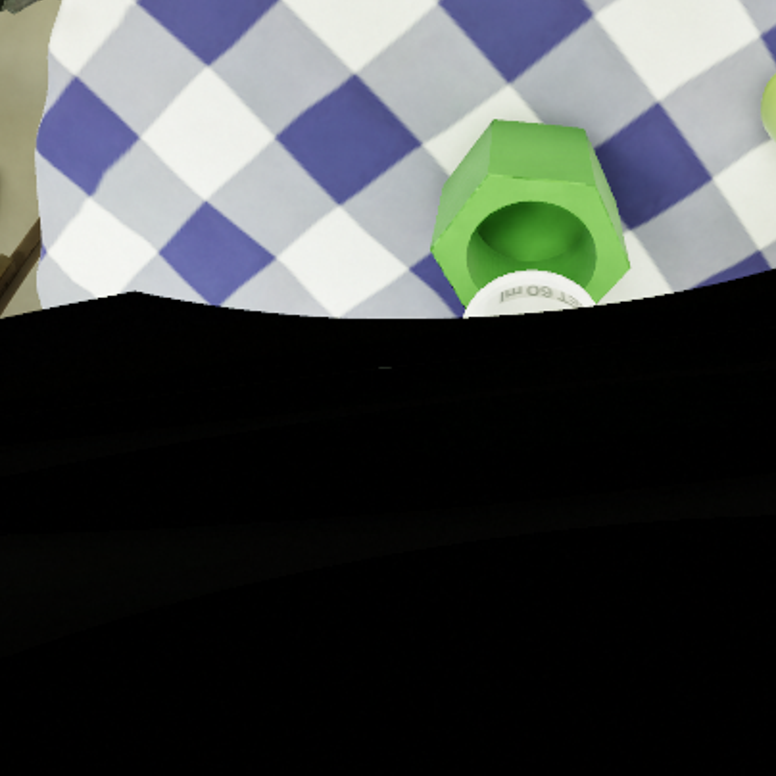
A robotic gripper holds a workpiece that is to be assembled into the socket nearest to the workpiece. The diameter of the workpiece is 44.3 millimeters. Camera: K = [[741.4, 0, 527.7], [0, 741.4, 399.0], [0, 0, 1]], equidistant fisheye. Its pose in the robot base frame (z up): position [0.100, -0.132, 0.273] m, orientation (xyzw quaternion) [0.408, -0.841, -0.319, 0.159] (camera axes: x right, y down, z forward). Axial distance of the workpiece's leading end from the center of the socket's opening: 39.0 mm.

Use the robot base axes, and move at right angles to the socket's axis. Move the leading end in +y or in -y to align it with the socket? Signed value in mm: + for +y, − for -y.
-3.1
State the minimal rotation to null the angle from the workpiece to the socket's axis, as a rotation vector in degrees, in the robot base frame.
[-8, -10, 0]
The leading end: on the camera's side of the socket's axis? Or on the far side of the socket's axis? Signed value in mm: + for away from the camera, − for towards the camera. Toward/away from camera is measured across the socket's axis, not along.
4.8
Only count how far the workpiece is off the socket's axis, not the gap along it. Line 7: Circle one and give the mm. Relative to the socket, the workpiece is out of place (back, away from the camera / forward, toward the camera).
Back, away from the camera, 4.8 mm
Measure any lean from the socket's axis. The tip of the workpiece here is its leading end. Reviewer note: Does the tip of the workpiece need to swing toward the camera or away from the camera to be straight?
The tip needs to swing 13° toward the camera.
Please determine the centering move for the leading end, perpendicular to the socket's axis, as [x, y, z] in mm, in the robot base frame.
[3.6, -3.1, 0.0]
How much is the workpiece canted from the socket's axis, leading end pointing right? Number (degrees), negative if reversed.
0
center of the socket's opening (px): (531, 259)
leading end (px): (532, 338)
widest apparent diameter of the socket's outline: 130 px
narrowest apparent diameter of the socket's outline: 111 px
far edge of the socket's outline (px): (532, 312)
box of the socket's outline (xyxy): [466, 201, 596, 312]
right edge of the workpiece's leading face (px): (603, 336)
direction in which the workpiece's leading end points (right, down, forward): [-0.01, -0.49, 0.87]
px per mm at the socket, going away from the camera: 2.5
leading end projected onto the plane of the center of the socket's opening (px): (530, 270)
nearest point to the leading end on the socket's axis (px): (532, 325)
